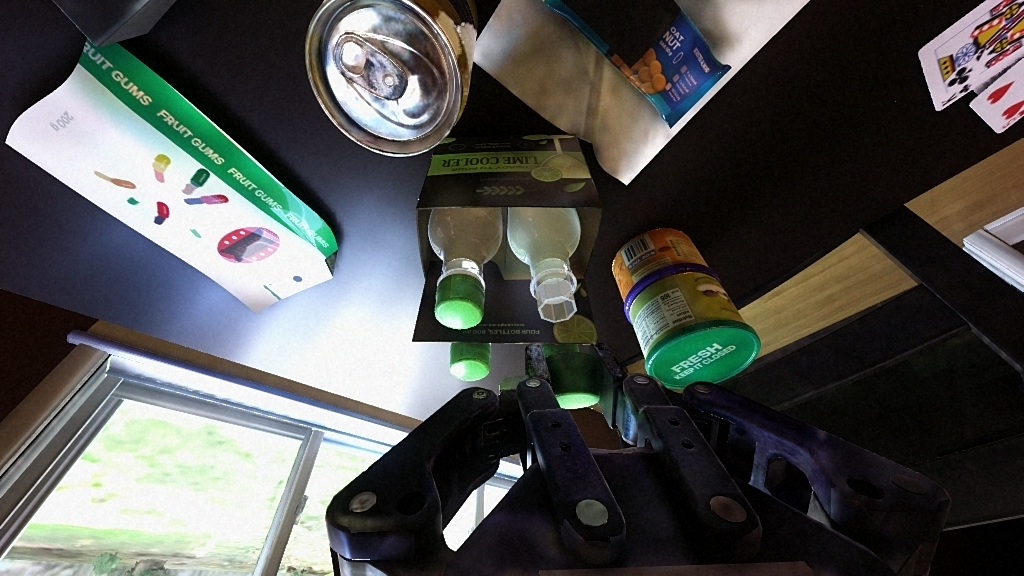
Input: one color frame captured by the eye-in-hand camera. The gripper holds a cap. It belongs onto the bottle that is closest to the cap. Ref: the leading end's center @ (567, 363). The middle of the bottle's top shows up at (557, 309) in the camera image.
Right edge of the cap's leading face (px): (596, 360)
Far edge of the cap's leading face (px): (569, 372)
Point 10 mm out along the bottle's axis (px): (560, 324)
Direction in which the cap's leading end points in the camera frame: [-0.03, -0.83, 0.55]
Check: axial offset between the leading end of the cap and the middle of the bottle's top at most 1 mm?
No
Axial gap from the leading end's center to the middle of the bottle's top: 3.5 cm
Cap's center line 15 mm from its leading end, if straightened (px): (572, 392)
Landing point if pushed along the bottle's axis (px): (557, 307)
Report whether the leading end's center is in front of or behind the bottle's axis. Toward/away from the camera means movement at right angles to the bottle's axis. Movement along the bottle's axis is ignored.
In front
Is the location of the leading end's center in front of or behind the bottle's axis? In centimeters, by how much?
In front, 0.2 cm
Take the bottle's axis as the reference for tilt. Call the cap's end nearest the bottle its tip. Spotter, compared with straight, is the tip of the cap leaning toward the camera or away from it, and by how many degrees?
Toward the camera, 12°
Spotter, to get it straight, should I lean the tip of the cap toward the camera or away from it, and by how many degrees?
Away from the camera, 12°
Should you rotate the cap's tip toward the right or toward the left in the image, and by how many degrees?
Toward the left, 3°
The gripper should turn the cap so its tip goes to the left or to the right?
So the tip goes to the left.
